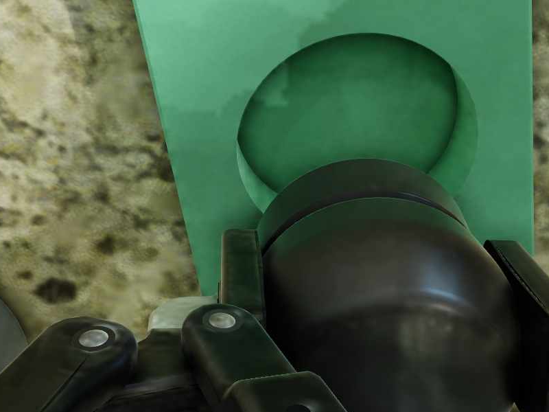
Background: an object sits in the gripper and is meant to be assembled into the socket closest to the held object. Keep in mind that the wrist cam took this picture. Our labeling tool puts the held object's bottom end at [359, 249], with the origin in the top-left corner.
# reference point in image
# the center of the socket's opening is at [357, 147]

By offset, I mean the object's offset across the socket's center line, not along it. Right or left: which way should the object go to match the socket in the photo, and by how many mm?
Right, 6 mm
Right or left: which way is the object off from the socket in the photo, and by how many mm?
Left, 6 mm
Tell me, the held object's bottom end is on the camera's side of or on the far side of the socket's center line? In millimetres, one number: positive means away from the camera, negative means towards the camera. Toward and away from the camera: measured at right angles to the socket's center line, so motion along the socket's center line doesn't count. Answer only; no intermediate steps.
20
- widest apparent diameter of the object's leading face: 214 px
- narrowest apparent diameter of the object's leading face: 175 px
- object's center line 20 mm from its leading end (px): [373, 310]
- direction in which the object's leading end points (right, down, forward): [0.01, -0.43, 0.90]
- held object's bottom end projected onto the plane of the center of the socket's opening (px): [352, 226]
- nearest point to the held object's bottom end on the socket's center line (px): [364, 168]
